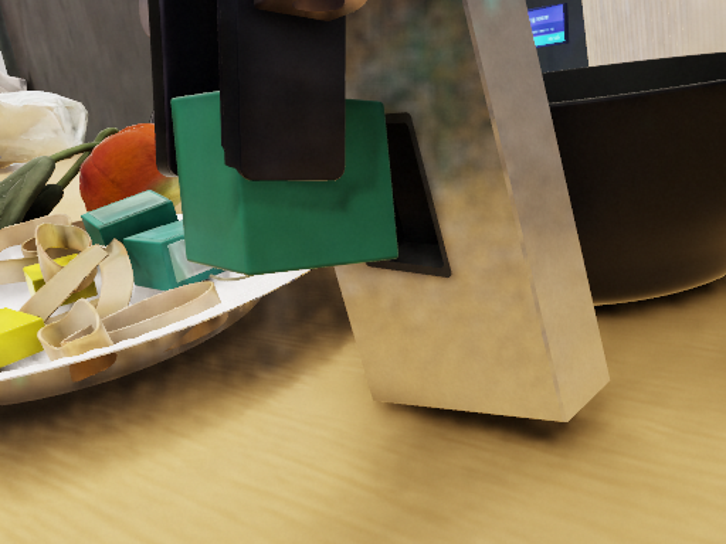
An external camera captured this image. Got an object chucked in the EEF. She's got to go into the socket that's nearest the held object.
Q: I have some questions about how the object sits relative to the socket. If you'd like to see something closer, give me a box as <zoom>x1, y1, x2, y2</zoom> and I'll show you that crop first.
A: <zoom>150, 20, 520, 390</zoom>
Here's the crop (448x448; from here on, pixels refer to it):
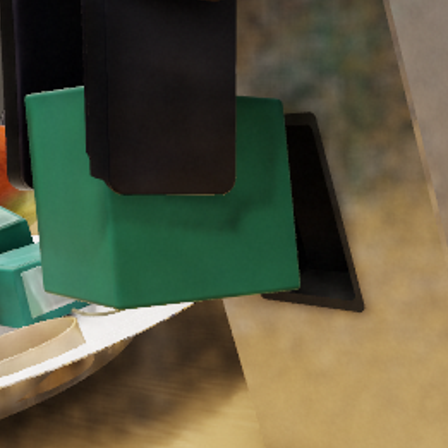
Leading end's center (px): (249, 193)
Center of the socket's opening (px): (285, 212)
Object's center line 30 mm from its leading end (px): (96, 189)
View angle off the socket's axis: 44 degrees
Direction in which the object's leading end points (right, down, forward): [0.74, -0.08, 0.67]
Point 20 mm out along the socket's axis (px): (207, 240)
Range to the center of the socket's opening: 14.8 cm
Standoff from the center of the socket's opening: 11 mm
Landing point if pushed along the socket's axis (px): (289, 180)
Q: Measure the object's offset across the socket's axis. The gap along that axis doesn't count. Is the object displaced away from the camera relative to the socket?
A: No
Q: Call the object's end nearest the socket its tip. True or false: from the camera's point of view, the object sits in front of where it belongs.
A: True
